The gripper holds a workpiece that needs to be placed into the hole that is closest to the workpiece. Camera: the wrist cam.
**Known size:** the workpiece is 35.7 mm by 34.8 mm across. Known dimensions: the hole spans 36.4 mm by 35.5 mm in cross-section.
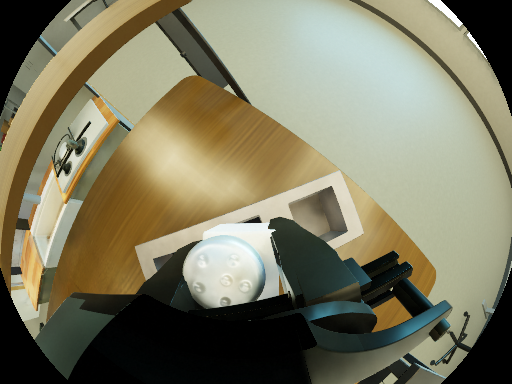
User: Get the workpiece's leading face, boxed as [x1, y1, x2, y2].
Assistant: [218, 222, 273, 274]

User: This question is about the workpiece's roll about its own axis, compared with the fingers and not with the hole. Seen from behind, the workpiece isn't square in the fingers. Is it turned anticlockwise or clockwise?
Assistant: clockwise

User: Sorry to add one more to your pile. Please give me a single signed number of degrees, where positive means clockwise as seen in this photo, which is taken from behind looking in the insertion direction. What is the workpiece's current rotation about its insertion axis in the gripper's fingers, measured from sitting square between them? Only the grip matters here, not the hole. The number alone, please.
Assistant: 13

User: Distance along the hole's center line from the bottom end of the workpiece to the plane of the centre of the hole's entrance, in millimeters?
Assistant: Can't tell exactly from nearly end-on: roughly 0 to 6 mm. A look from the side would settle it.

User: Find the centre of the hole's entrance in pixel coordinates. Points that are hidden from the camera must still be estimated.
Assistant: (242, 248)

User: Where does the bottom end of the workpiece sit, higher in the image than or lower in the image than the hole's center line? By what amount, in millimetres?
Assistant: Lower, 0.6 mm

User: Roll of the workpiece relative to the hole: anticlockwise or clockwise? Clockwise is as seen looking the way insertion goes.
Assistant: Clockwise

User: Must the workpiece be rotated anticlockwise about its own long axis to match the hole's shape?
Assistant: Yes

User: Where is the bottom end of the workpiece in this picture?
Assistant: (246, 249)

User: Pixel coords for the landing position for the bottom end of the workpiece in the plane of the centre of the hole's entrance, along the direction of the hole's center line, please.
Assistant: (246, 249)

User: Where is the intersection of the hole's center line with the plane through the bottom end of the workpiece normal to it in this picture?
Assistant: (242, 248)

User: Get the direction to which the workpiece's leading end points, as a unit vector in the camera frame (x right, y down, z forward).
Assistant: [0.00, 0.16, 0.99]
